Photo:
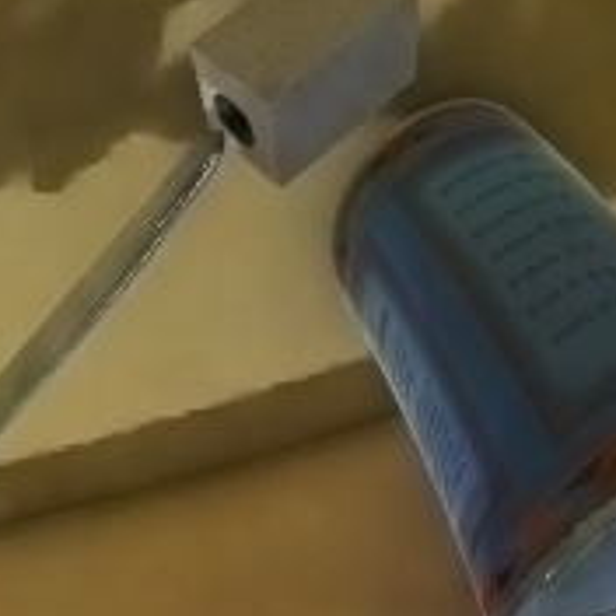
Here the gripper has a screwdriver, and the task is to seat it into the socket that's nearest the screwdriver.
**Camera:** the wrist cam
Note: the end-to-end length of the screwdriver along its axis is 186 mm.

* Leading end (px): (222, 132)
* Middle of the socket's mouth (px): (234, 120)
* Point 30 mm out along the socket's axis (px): (96, 224)
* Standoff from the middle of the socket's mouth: 1 mm
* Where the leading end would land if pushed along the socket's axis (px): (228, 127)
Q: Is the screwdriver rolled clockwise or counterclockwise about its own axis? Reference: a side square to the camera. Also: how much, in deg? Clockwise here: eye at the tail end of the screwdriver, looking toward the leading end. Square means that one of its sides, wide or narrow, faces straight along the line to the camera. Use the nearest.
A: Unclear from this view: probably between 12.0 degrees counterclockwise and 59.0 degrees counterclockwise. A closer look or another angle would help.
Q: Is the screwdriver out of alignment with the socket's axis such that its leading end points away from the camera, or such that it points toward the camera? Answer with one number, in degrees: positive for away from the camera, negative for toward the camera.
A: 1.1
